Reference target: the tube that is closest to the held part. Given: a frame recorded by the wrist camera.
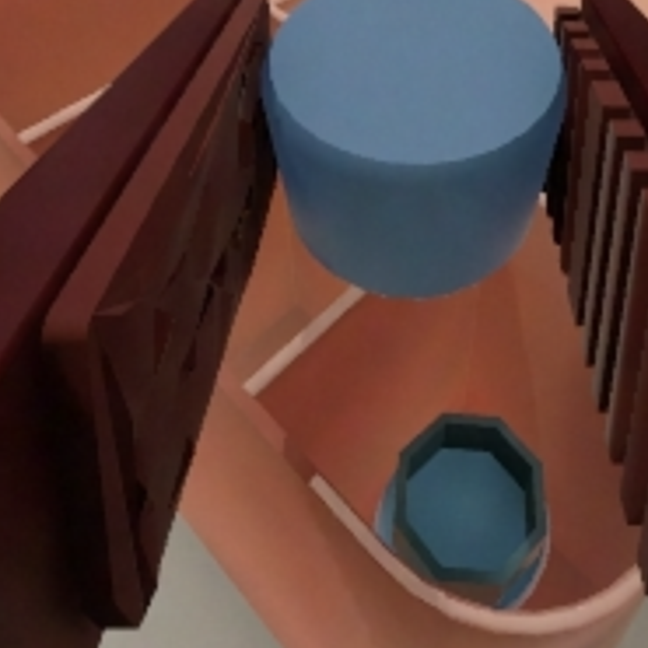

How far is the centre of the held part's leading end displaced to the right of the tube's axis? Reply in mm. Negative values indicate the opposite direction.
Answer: -11.3
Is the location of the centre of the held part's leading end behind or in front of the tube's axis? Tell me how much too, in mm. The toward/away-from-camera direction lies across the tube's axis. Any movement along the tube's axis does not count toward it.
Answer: Behind, 11.1 mm
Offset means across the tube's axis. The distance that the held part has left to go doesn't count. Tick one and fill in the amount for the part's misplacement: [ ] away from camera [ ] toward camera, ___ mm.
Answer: Away from camera, 11.1 mm
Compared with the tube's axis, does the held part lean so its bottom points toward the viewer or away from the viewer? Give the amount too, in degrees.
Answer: Away, 1 degree
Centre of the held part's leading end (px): [412, 195]
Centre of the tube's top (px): [470, 491]
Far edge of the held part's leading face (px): [429, 109]
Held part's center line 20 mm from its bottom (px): [416, 58]
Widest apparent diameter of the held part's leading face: 239 px
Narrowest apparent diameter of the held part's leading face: 196 px
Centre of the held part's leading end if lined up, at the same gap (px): [511, 306]
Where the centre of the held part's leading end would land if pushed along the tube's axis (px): [399, 391]
